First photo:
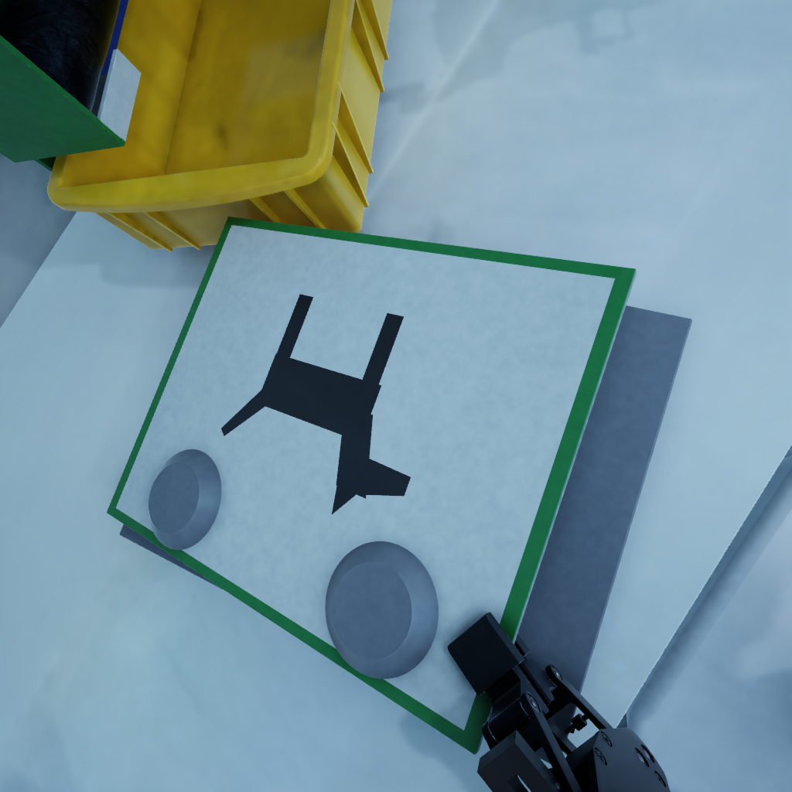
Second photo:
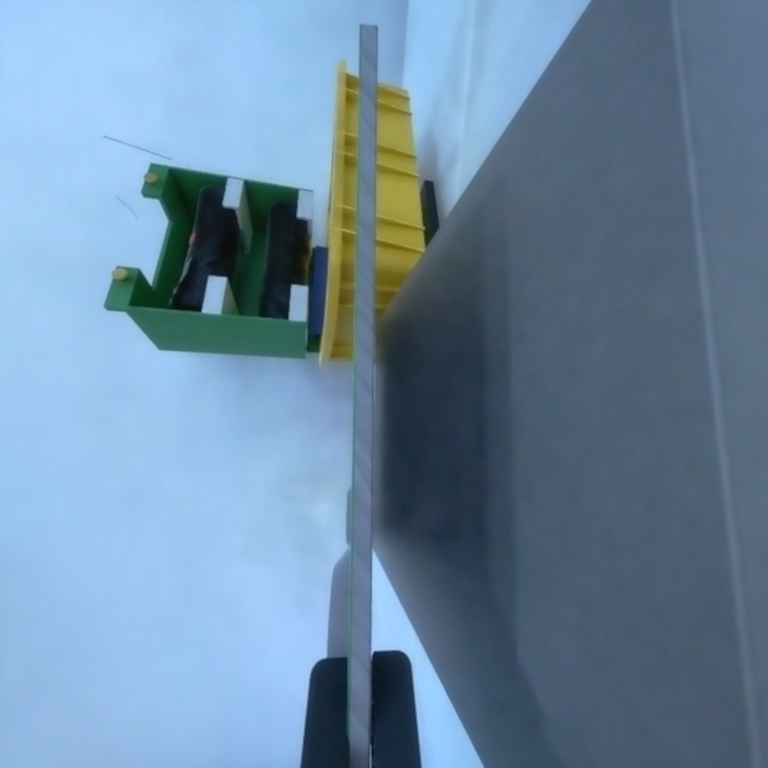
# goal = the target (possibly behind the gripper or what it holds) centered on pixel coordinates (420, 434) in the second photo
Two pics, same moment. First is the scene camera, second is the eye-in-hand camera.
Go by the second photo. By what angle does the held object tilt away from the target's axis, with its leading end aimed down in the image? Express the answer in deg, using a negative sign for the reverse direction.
-1
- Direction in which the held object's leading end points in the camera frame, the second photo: [1.00, 0.01, 0.07]
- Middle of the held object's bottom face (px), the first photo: (323, 416)
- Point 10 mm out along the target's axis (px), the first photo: (360, 437)
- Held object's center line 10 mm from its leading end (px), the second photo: (346, 426)
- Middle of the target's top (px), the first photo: (368, 440)
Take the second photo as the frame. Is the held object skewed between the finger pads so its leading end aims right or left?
Right
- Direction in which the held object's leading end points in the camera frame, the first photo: [0.44, 0.25, 0.86]
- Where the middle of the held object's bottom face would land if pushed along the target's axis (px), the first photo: (346, 425)
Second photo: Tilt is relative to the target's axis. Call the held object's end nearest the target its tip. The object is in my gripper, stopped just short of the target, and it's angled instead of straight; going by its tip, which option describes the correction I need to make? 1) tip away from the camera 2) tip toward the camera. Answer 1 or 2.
1
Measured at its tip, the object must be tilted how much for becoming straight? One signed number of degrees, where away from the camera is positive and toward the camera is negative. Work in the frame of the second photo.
+9°
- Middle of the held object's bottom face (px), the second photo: (365, 426)
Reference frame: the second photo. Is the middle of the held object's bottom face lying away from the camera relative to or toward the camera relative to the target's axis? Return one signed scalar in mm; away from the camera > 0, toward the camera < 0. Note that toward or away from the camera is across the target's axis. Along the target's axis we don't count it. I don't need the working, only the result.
+14.1
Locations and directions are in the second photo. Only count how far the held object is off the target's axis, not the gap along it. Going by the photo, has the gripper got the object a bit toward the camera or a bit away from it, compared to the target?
A bit away from the camera, 14.1 mm.
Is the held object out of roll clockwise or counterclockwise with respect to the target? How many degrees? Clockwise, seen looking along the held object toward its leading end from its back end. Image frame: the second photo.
Clockwise, 1°
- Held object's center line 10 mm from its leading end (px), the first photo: (311, 411)
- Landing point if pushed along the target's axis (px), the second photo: (412, 427)
